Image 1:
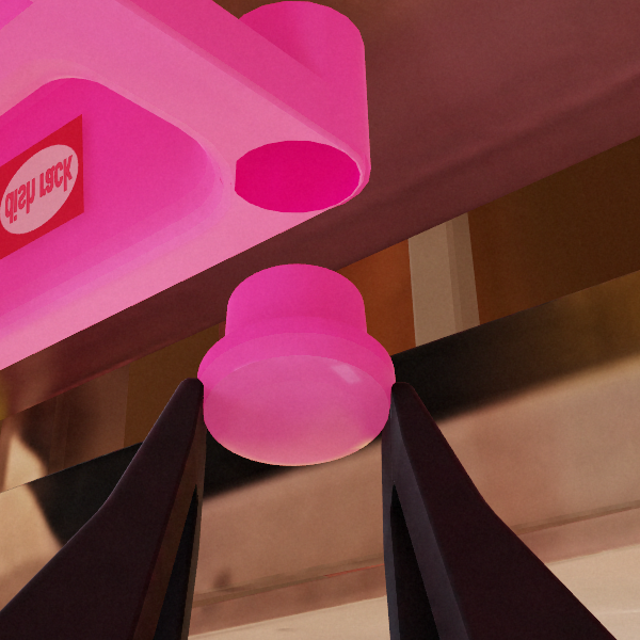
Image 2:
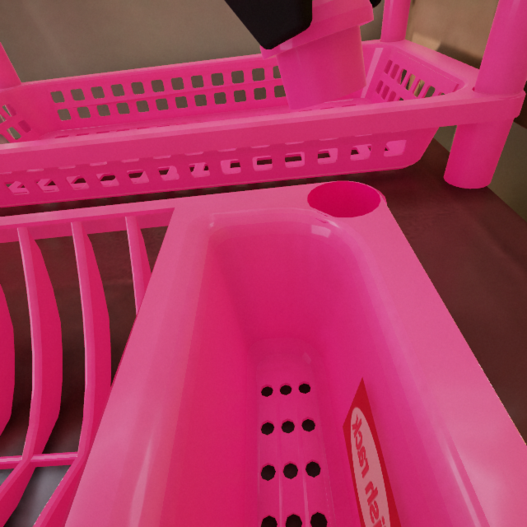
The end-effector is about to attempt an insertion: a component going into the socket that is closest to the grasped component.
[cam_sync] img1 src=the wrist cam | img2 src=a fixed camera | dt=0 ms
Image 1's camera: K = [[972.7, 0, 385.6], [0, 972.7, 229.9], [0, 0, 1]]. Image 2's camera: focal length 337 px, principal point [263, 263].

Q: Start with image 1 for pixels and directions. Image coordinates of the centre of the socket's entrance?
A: [294, 178]
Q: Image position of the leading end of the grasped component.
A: [296, 311]
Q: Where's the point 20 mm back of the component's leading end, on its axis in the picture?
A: [297, 414]
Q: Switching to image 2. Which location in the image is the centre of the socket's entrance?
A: [342, 198]
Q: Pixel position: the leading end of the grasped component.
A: [326, 96]
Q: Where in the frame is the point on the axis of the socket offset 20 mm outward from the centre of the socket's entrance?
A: [346, 138]
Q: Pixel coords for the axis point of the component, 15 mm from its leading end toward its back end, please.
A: [315, 36]
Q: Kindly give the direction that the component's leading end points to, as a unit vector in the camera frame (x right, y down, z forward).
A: [0.29, 0.83, 0.47]
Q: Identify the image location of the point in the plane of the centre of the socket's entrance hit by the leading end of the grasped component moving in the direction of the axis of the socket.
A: [325, 192]
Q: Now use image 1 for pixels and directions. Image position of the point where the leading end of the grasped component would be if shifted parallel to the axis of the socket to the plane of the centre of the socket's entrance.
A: [295, 155]
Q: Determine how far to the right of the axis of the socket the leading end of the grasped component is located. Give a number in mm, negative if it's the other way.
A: 0
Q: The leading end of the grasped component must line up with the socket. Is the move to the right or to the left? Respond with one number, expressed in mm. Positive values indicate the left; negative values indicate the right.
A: 0
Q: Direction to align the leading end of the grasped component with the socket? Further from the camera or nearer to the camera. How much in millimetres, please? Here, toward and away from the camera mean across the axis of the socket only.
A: Further, 7 mm
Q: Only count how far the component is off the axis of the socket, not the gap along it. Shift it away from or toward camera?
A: Away
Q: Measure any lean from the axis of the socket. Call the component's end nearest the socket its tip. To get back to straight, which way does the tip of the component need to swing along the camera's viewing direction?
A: Toward the camera
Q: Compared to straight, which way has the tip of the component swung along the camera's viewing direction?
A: Away from the camera
